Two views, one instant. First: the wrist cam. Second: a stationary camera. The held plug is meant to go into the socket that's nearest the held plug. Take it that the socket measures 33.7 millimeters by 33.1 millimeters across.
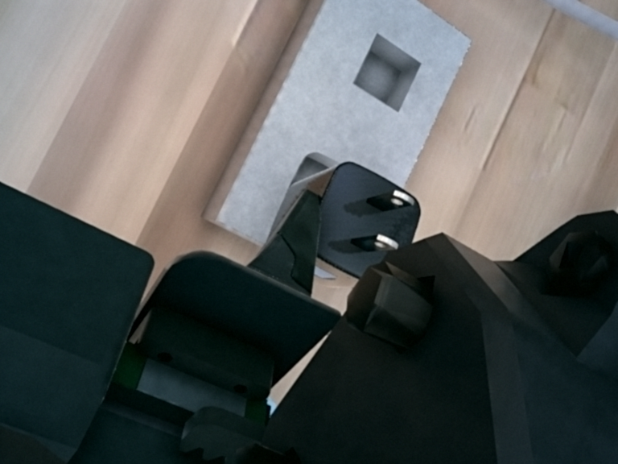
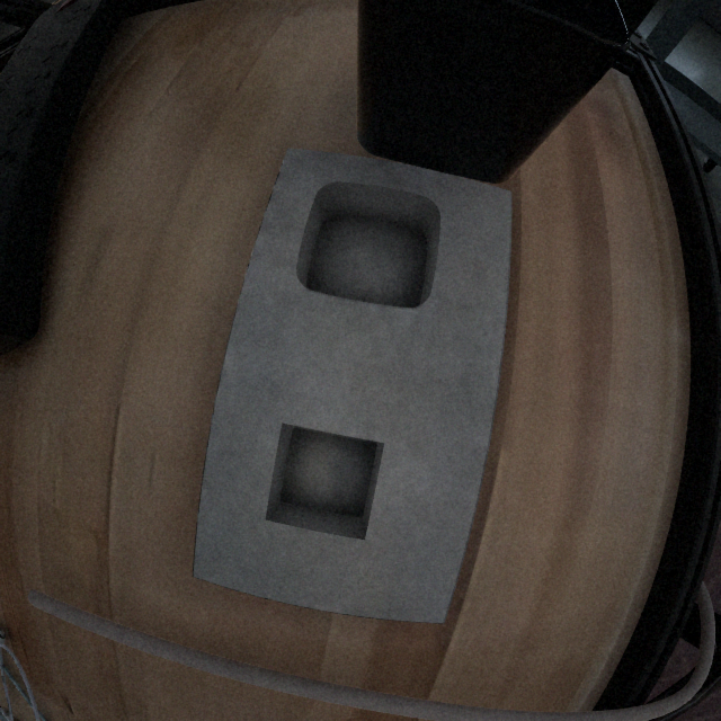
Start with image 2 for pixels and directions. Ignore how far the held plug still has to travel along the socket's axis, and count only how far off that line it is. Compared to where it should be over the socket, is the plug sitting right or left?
right
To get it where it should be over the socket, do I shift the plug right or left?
left
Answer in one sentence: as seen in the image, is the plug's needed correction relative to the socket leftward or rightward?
Its needed correction is leftward.
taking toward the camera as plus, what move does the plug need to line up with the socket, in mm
+17.1 mm
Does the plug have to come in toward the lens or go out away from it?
in
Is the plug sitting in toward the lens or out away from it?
out
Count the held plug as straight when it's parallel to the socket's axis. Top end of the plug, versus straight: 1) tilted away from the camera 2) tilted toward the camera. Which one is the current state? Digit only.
2
